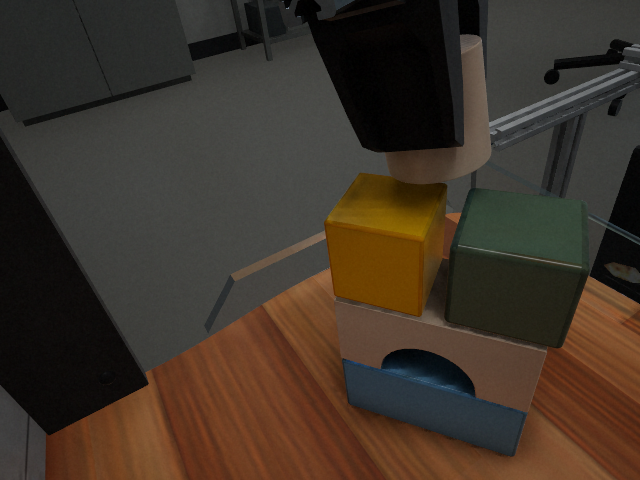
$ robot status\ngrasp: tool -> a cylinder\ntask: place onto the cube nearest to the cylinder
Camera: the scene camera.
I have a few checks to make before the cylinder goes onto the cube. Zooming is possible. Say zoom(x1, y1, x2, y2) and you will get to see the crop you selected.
zoom(270, 90, 590, 410)
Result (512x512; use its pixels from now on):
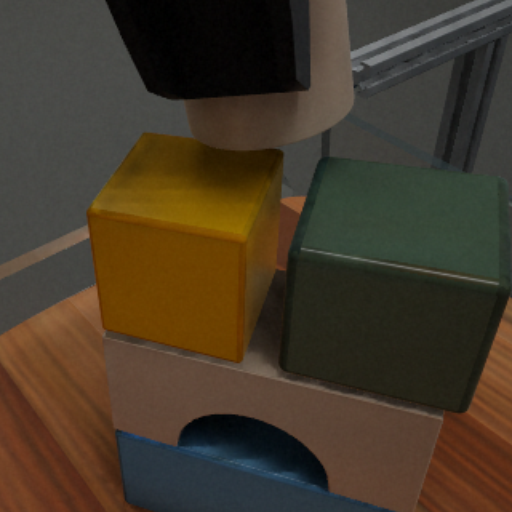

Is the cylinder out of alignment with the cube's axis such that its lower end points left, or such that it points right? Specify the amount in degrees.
Right, 10°

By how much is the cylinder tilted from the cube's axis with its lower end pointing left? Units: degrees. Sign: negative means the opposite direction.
-10

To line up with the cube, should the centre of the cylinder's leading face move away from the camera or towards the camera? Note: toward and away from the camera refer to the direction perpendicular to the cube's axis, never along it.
Towards

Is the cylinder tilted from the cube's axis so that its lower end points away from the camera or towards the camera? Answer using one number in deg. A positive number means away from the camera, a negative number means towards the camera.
-4

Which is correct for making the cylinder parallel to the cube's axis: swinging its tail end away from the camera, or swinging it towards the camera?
Towards
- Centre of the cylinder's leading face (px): [269, 112]
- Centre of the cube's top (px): [187, 176]
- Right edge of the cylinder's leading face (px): [353, 97]
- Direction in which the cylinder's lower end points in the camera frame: [0.28, 0.81, 0.51]
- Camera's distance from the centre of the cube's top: 12.6 cm
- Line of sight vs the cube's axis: 57°
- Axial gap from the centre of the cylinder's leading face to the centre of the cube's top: 6.4 mm
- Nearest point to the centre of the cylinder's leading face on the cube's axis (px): [187, 145]
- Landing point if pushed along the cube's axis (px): [267, 143]
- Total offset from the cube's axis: 17.9 mm
